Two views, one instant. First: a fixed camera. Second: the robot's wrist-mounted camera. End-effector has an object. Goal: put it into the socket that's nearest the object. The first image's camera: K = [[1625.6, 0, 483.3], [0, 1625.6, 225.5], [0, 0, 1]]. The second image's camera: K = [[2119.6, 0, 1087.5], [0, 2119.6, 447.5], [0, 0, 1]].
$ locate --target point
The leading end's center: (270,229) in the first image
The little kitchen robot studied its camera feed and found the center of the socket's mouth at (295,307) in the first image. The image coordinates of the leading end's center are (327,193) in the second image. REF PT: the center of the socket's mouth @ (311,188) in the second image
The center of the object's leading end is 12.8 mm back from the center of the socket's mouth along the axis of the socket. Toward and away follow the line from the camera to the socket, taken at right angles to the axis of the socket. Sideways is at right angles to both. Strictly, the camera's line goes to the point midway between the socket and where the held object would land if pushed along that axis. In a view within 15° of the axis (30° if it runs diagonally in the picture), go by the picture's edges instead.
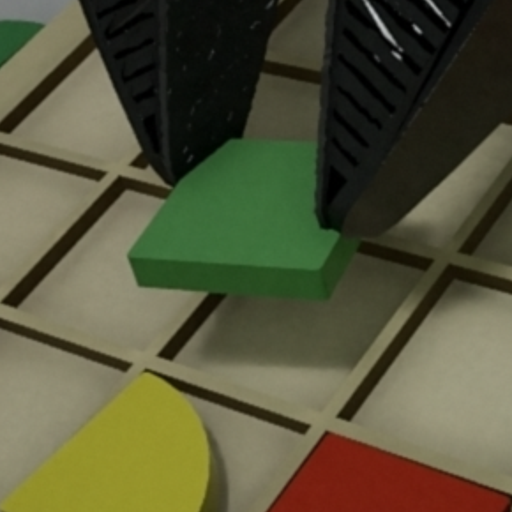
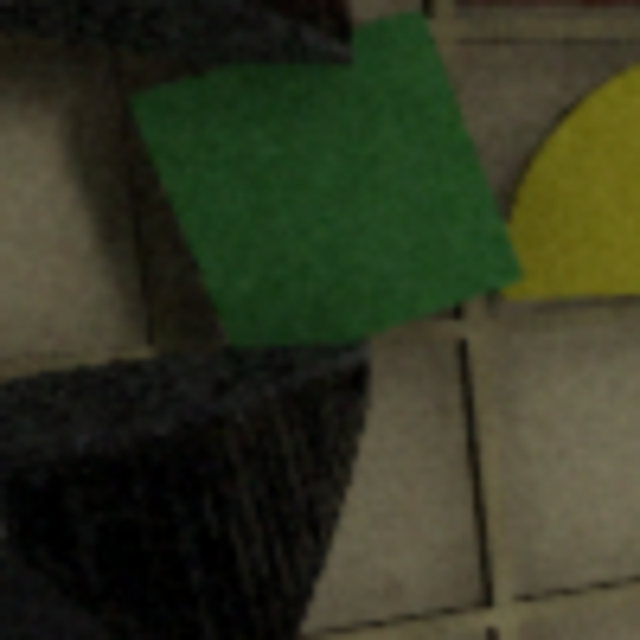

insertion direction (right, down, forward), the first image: [0.22, 0.70, 0.67]

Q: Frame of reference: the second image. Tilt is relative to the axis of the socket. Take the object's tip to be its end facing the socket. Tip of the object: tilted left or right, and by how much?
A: Right by 9°

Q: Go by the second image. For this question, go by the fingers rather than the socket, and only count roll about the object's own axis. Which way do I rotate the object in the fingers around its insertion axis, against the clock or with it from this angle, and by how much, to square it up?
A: With the clock, 18°

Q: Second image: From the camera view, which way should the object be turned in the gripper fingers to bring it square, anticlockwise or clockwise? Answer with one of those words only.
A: clockwise
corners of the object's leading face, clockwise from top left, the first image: (219,166), (398,175), (327,301), (135,286)
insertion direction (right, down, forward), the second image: [-0.57, -0.07, 0.82]

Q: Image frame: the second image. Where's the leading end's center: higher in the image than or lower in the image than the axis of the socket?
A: lower

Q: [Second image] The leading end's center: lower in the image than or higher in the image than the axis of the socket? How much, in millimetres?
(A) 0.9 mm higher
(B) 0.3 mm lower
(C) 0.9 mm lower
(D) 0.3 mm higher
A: C
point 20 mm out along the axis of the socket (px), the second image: (372,181)
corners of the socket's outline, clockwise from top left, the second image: (141,43), (438,39), (465,319), (176,345)
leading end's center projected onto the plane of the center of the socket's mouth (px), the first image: (299,296)
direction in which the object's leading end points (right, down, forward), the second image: [-0.44, -0.09, 0.89]
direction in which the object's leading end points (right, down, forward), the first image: [0.15, 0.80, 0.58]
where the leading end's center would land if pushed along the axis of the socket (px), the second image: (290,196)

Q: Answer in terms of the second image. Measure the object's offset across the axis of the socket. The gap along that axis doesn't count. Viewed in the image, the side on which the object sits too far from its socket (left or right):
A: Left

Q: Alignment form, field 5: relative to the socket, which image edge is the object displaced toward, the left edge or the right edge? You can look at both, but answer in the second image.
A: Left edge
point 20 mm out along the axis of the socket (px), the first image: (247,201)

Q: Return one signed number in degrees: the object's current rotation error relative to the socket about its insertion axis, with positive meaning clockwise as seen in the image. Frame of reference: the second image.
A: -16
